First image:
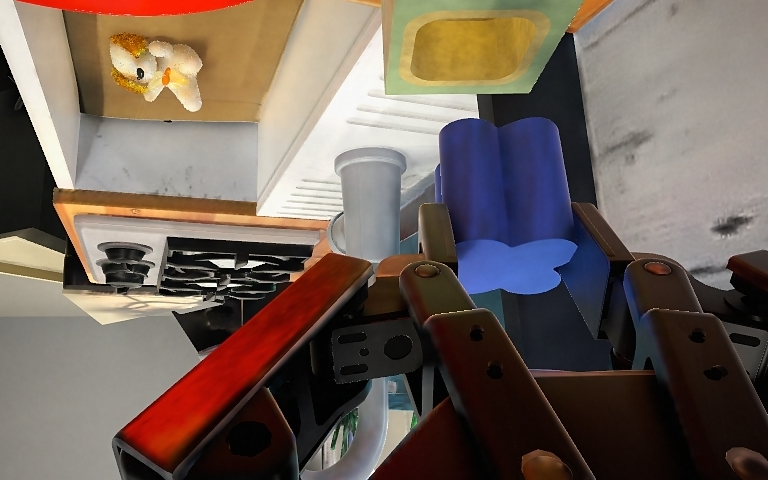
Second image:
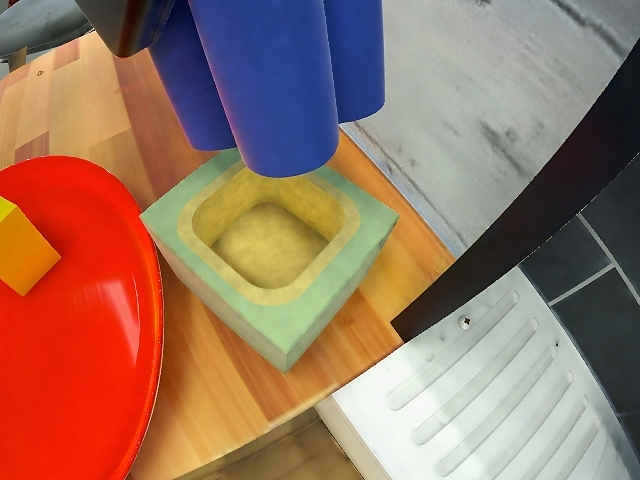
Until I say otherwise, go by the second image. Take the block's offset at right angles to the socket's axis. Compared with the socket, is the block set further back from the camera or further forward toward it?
Further back

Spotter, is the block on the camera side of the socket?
No

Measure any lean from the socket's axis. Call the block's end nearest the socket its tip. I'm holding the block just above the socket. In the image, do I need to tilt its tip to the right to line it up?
No

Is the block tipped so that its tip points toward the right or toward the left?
Its tip points toward the right.

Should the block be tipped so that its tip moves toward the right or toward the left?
Its tip should move toward the left.

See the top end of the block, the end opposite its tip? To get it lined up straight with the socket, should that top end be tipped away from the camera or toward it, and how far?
Toward the camera, 8 degrees.

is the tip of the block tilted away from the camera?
no

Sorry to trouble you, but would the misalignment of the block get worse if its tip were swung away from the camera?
No

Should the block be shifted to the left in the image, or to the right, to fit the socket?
It should be shifted to the left.

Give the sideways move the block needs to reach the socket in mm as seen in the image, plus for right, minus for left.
-3.9 mm

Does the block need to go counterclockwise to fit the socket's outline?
No

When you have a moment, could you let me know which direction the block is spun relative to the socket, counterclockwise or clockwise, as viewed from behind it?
Counterclockwise

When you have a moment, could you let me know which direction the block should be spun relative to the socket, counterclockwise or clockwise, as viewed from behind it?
Clockwise
